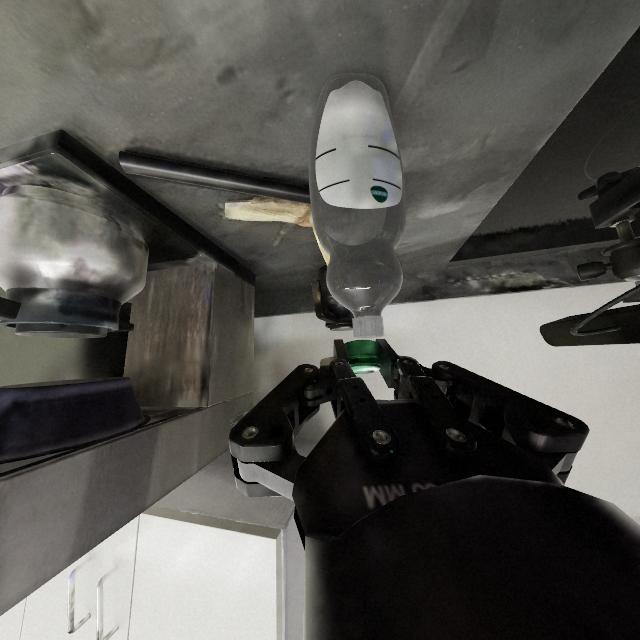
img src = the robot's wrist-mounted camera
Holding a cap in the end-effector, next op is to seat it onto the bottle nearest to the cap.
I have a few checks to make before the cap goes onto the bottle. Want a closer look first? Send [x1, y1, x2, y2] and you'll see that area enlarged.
[320, 320, 420, 420]
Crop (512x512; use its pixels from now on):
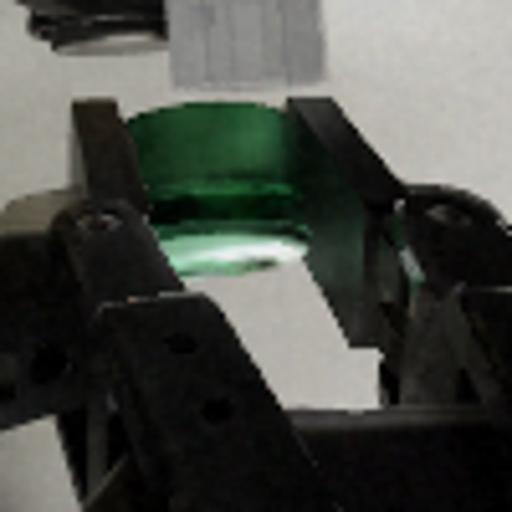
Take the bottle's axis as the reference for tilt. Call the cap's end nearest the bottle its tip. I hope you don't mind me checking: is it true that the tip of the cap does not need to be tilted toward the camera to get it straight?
No
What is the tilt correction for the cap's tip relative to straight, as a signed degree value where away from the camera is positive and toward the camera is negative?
-17°
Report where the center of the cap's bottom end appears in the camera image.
[198, 134]
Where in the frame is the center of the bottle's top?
[251, 87]
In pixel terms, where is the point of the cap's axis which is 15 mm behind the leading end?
[209, 226]
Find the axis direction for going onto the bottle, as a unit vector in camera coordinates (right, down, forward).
[-0.04, -0.98, 0.17]
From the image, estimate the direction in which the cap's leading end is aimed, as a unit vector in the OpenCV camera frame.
[-0.03, -0.89, 0.45]
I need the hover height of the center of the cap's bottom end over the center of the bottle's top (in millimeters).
7 mm
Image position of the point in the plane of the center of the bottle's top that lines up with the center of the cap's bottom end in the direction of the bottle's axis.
[194, 91]
